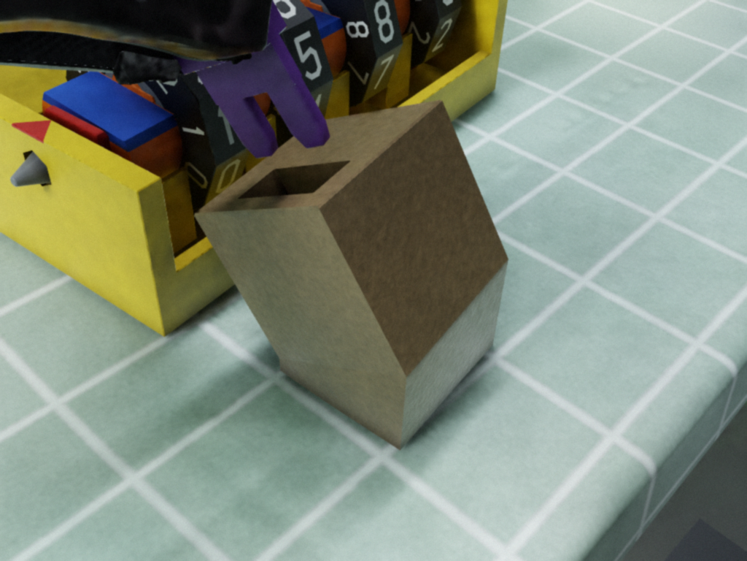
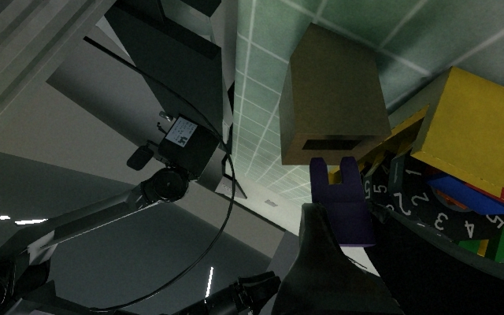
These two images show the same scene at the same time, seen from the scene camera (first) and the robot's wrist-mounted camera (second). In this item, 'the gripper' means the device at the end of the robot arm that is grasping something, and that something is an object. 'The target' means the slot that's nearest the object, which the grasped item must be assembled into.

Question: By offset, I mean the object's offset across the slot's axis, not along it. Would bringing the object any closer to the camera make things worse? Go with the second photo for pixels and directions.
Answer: No
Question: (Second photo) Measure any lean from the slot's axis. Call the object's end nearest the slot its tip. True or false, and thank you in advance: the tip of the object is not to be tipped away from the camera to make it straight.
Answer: True
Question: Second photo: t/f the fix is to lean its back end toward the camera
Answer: false
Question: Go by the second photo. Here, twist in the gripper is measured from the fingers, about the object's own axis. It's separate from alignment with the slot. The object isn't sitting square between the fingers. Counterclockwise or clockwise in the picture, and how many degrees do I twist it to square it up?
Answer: Clockwise, 9°
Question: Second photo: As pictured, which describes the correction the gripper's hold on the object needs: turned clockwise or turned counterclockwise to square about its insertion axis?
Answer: It needs to be turned clockwise.
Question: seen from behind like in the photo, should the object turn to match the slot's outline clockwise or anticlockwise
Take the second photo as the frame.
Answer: clockwise
